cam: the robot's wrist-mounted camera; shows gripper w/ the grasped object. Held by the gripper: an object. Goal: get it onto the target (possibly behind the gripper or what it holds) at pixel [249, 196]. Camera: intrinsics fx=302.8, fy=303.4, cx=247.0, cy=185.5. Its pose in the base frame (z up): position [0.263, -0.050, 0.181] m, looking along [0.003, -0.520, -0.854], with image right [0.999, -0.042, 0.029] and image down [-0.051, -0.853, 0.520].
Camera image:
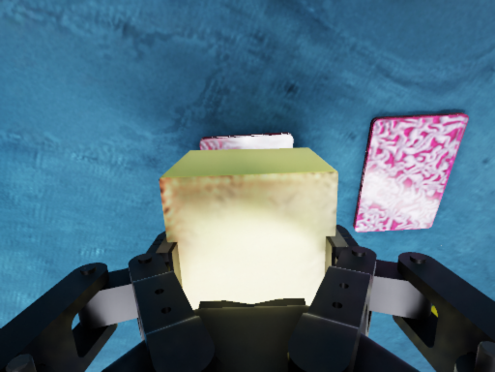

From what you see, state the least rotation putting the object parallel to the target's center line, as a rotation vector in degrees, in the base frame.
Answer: [15, 1, 0]
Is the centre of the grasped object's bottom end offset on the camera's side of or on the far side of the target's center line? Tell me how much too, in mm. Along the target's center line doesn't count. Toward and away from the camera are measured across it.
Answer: Camera's side, 4 mm
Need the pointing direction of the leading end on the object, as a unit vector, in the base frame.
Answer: [0.02, -0.26, -0.96]
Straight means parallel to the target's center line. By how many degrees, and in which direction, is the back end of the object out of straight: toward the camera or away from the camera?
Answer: 15°, toward the camera
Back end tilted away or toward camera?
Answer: toward
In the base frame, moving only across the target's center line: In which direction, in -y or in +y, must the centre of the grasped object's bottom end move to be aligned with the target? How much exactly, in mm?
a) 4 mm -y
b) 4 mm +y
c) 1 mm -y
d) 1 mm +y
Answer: a
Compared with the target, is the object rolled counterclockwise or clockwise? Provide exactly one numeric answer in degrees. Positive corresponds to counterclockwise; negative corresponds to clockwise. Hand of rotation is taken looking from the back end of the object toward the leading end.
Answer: 0
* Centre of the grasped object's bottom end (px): (251, 207)
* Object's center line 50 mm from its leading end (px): (253, 243)
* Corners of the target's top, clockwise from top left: (198, 139), (294, 134), (289, 243), (213, 247)
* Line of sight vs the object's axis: 20°
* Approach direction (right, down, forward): [-0.03, -0.52, 0.85]
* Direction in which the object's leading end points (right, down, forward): [0.00, -0.28, 0.96]
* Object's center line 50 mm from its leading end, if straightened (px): (255, 265)
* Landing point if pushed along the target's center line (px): (250, 192)
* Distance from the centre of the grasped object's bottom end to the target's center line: 4 mm
